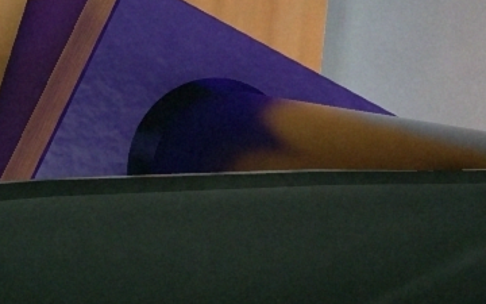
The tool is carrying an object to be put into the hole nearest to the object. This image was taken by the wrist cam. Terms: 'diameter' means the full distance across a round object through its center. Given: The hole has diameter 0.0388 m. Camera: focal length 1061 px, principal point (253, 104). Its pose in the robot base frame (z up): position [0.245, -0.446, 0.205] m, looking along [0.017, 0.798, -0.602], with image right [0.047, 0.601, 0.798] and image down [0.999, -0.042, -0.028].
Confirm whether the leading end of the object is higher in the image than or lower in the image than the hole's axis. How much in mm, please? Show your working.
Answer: Leading end at (231, 174), hole at (216, 169)
Gap along the axis ≈ 2.7 mm
Pushed straight in, it lands at (227, 173)
Its miss has a component of 2.4 px down in the image
Scale that way ≈ 4.72 px/mm
Offset = 2.4 / 4.72 = 0.5 mm
Answer: Lower, 0.5 mm
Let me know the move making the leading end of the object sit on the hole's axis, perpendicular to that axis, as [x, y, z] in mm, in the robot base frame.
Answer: [-1.1, -2.0, -1.2]
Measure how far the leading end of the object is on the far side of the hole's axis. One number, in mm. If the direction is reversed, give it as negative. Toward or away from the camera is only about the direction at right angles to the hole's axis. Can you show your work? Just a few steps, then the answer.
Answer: Leading end at (231, 174), hole at (216, 169)
Gap along the axis ≈ 2.7 mm
Pushed straight in, it lands at (227, 173)
Its miss has a component of 11.1 px away from the camera
Scale that way ≈ 4.44 px/mm
Offset = 11.1 / 4.44 = 2.5 mm
Answer: 2.5
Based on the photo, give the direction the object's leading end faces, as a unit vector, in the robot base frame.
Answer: [-0.06, 0.56, -0.83]
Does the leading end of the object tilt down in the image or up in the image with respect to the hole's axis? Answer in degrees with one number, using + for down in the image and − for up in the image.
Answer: -4
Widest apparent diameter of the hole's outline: 183 px
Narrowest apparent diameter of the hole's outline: 172 px
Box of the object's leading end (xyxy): [150, 91, 308, 256]
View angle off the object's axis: 19 degrees
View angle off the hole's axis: 19 degrees
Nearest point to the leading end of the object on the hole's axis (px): (220, 169)
